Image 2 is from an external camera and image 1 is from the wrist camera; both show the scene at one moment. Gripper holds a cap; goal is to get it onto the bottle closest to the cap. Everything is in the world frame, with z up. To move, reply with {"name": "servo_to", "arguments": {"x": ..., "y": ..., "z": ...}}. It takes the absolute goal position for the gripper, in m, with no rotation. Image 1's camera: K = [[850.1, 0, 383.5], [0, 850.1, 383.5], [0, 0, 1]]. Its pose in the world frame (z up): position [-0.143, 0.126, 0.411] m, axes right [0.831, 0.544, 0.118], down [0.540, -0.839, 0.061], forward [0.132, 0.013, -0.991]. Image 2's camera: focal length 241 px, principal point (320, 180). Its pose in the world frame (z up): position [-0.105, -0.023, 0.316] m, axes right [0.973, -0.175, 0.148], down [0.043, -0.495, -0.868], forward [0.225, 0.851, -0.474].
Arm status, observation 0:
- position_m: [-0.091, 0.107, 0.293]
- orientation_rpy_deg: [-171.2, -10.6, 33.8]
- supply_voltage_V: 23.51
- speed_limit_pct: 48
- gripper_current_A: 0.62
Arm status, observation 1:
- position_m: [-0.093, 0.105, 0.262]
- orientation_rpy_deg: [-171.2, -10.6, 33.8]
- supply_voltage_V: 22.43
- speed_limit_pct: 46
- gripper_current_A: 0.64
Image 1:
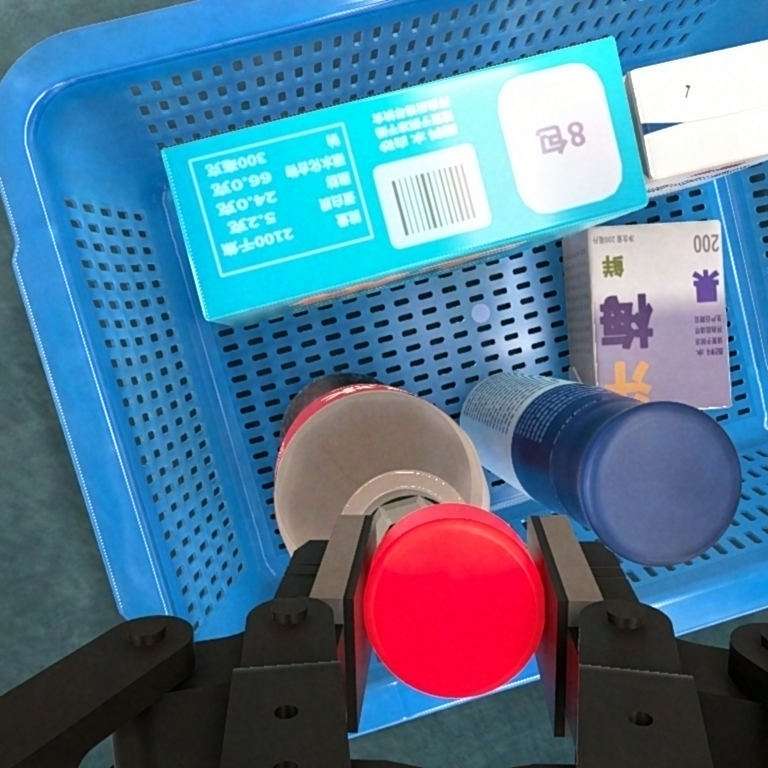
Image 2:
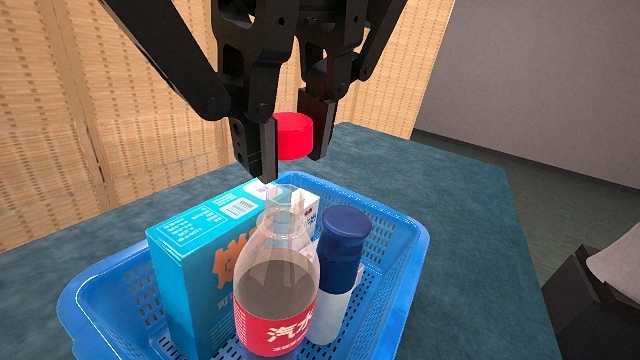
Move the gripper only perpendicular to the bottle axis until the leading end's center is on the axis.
{"name": "servo_to", "arguments": {"x": -0.092, "y": 0.101, "z": 0.262}}
